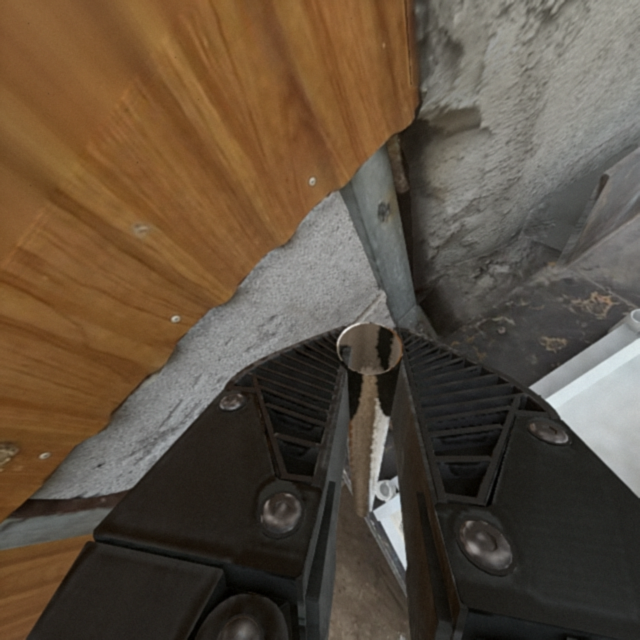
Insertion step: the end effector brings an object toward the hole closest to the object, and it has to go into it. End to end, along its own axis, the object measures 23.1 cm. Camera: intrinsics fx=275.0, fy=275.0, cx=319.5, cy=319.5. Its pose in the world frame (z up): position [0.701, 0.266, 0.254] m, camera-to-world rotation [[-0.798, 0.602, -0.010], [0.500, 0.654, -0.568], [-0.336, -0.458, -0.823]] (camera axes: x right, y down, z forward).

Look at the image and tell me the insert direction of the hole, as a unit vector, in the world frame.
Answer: [0.00, 0.00, -1.00]

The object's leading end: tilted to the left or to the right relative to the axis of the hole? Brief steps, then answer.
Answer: Leading end at [362, 506]
50 mm back along its center line: [363, 494]
If it were straight, that would be at [348, 513]
The difference has a component of 15.3 px to the right
At about 1.37 px/mm, that's 15.3 / 1.37 = 11.2 mm
Its rear end leans asin(11.2 / 50) = 13° that way, so its leading end points to the left
=> Left

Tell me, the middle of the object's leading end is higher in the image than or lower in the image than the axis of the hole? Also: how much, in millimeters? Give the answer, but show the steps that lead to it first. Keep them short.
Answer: Leading end at [362, 506], hole at [382, 490]
Gap along the axis ≈ 117.3 mm
Pushed straight in, it lands at [383, 496]
Its miss has a component of 6.2 px toward the bottom of the picture
Scale that way ≈ 0.98 px/mm
Offset = 6.2 / 0.98 = 6.3 mm
=> 6.3 mm lower

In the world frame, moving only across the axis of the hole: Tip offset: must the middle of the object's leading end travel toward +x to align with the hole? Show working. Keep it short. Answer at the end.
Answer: Move to the right ≈ 0.4 mm, along [-0.85, 0.53, 0.00]
Move toward the bottom of the picture ≈ -6.3 mm, along [0.53, 0.85, 0.00]
x: 0.4 × -0.85 + -6.3 × 0.53 = -3.7 mm
=> No

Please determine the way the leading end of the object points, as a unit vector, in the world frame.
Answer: [0.31, 0.07, -0.95]

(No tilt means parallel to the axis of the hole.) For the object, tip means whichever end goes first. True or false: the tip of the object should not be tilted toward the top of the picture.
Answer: False

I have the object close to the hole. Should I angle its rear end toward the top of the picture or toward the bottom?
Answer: Bottom

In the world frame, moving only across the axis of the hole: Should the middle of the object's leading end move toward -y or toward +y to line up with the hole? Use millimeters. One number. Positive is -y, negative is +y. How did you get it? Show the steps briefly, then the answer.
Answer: Move to the right ≈ 0.4 mm, along [-0.85, 0.53, 0.00]
Move toward the bottom of the picture ≈ -6.3 mm, along [0.53, 0.85, 0.00]
y: 0.4 × 0.53 + -6.3 × 0.85 = -5.1 mm
=> +5.1
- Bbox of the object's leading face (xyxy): [353, 495, 372, 517]
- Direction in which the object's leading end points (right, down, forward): [0.11, 0.66, 0.74]
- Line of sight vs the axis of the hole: 9°
